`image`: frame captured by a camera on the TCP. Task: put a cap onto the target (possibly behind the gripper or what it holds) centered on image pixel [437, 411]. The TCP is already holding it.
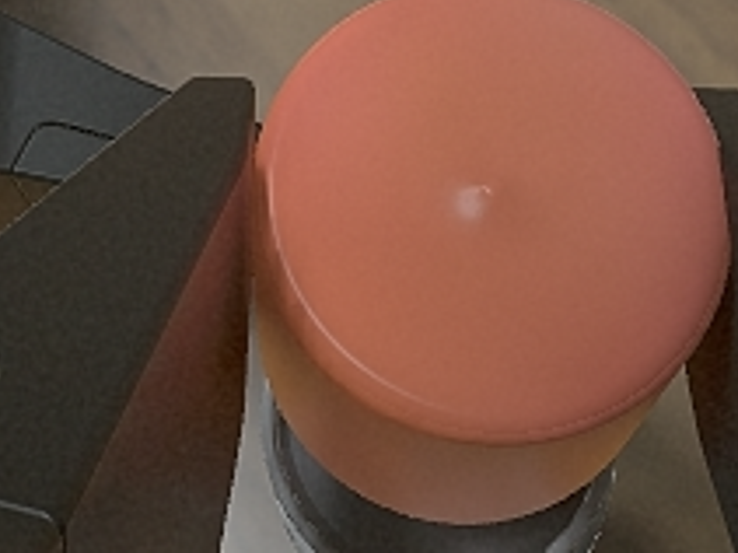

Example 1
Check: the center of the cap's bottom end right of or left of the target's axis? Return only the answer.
right

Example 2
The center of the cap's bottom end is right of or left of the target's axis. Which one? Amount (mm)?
right, 1.6 mm

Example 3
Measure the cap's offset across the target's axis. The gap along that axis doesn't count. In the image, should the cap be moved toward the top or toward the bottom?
Bottom

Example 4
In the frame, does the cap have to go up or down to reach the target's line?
It has to go down in the frame.

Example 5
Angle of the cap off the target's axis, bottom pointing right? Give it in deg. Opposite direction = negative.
-5

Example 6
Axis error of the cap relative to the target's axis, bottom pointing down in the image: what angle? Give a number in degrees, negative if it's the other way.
4

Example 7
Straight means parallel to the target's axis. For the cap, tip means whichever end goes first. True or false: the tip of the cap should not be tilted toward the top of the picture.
False
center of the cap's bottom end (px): [458, 311]
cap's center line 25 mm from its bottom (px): [493, 187]
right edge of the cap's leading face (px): [659, 312]
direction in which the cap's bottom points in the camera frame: [-0.01, 0.49, 0.87]
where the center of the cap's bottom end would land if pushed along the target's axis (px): [458, 323]
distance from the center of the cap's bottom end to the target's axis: 6.1 mm
